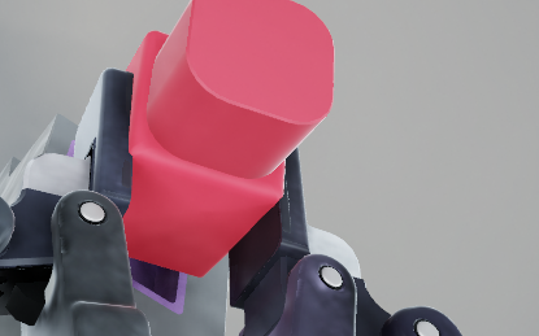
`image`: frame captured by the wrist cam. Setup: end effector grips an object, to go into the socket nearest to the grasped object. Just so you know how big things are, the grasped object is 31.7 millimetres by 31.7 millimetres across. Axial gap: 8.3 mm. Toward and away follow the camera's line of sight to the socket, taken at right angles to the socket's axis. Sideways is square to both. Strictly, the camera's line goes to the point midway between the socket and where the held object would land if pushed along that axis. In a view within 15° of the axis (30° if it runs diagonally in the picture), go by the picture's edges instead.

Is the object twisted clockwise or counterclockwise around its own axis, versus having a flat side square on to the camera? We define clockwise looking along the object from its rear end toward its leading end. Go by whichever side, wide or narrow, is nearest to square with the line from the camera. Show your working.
Across its leading end, its midline runs from [82, 180] to [210, 219]
Square to the camera, that would run from [92, 158] to [201, 242]
So it's rolled about 25° counterclockwise
Final answer: Counterclockwise
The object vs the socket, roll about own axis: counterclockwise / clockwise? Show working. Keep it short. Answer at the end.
Across its leading end, its midline runs from [82, 180] to [210, 219]
Matched to the socket, that would run from [85, 171] to [208, 229]
So it's rolled about 10° counterclockwise
Final answer: Counterclockwise
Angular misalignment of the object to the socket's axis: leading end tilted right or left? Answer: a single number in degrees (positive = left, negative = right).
-3
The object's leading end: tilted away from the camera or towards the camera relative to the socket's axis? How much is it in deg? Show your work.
If it were straight, the object would be seen about 58° from end-on
It's seen about 36° from end-on
Its rear end leans 58 - 36 = 22° towards the camera, so its leading end points away from the camera
Final answer: Away, 22°
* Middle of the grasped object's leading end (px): [147, 200]
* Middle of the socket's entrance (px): [124, 222]
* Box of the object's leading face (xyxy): [70, 125, 215, 279]
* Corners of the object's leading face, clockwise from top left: [92, 125], [215, 164], [204, 279], [70, 240]
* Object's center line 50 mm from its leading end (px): [244, 73]
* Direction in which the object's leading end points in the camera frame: [-0.29, 0.44, 0.85]
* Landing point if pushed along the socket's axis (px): [126, 222]
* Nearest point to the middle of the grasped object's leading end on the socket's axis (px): [145, 200]
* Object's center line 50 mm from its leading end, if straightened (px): [293, 43]
